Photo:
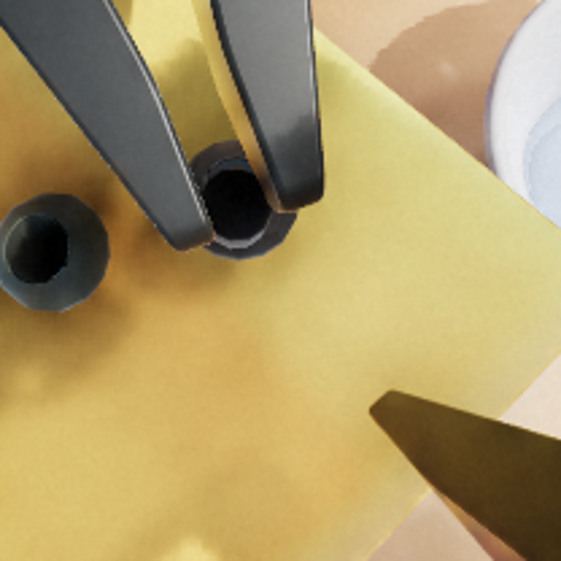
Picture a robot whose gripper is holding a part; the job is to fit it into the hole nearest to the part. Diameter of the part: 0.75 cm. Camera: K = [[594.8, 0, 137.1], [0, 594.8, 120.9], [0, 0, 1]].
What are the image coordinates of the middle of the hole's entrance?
(236, 192)
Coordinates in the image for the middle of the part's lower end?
(234, 216)
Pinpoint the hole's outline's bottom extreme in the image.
(238, 226)
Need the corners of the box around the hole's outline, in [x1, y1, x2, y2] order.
[203, 159, 270, 225]
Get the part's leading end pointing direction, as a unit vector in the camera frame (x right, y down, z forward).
[0.15, 0.26, 0.95]
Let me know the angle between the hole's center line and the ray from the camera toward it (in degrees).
8°
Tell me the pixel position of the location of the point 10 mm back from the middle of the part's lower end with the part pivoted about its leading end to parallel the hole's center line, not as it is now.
(234, 208)
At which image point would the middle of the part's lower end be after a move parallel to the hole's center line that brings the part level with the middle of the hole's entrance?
(234, 222)
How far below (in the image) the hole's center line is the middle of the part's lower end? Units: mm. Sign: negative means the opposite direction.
+4.1
